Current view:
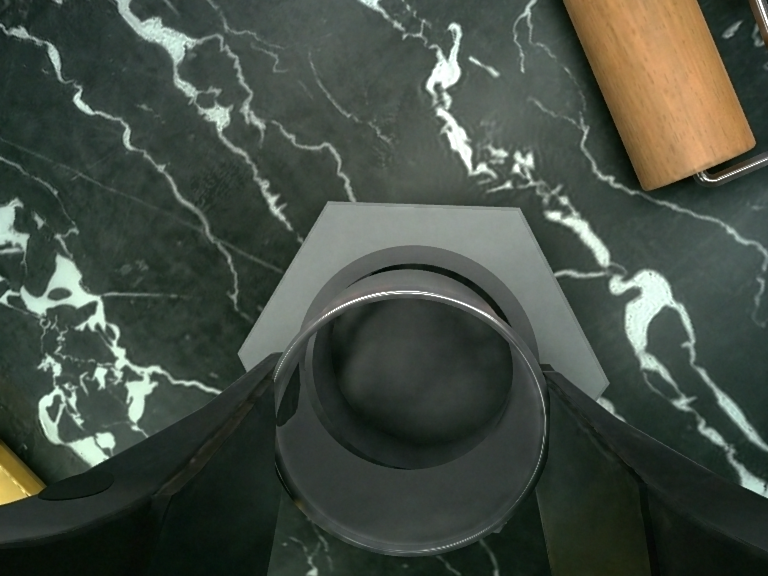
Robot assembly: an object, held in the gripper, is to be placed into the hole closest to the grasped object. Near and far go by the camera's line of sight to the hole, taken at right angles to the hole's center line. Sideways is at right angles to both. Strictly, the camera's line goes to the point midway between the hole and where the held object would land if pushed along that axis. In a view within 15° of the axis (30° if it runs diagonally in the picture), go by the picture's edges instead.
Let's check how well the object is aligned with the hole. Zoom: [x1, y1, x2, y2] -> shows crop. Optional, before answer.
[250, 176, 650, 576]
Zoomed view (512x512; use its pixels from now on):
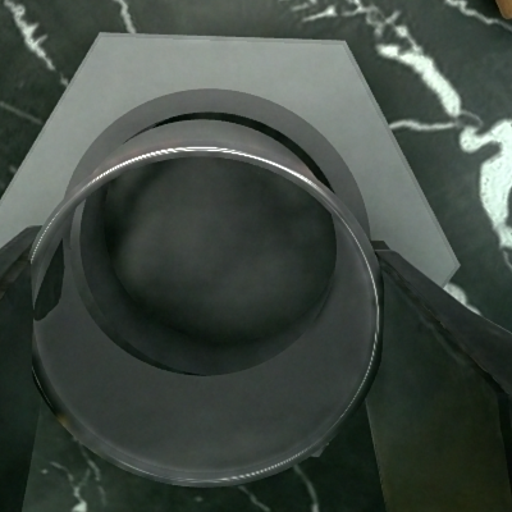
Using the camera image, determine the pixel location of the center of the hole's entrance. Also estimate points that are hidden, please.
[209, 246]
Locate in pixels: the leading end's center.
[202, 253]
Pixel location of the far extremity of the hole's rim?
[149, 357]
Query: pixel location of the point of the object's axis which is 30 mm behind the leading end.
[201, 311]
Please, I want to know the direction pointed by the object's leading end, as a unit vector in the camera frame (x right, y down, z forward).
[0.05, -0.19, 0.98]
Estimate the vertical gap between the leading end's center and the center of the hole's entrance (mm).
7.9 mm
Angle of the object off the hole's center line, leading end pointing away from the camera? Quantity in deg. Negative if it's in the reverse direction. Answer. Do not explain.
-2
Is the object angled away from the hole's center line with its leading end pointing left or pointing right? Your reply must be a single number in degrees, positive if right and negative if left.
-9
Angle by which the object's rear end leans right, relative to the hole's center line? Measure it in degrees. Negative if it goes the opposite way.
9
